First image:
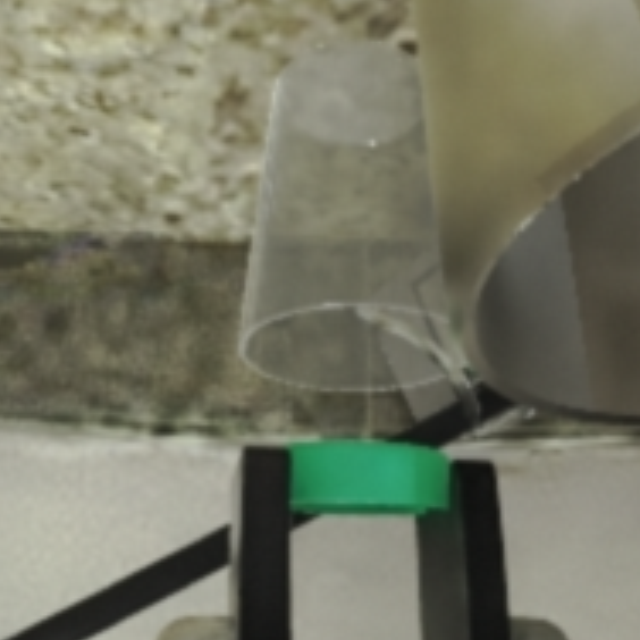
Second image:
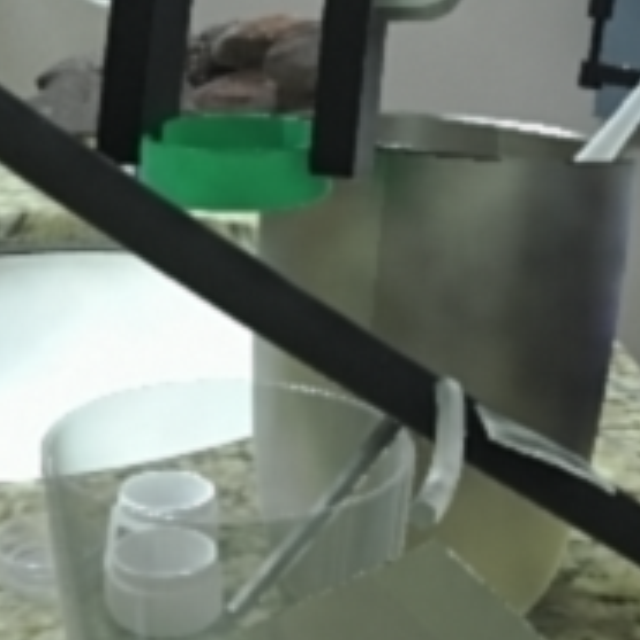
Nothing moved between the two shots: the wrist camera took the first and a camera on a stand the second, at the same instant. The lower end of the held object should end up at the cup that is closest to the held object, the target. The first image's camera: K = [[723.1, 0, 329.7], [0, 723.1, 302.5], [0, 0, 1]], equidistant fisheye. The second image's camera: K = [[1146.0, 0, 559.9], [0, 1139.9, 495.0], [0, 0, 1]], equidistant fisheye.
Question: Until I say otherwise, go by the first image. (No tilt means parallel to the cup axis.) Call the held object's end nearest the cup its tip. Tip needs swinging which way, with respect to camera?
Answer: Away from the camera.
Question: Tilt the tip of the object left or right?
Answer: Left
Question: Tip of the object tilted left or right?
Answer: Right
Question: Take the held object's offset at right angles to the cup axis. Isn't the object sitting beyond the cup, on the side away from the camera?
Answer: No
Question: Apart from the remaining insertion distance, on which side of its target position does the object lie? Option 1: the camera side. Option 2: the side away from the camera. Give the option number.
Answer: 1
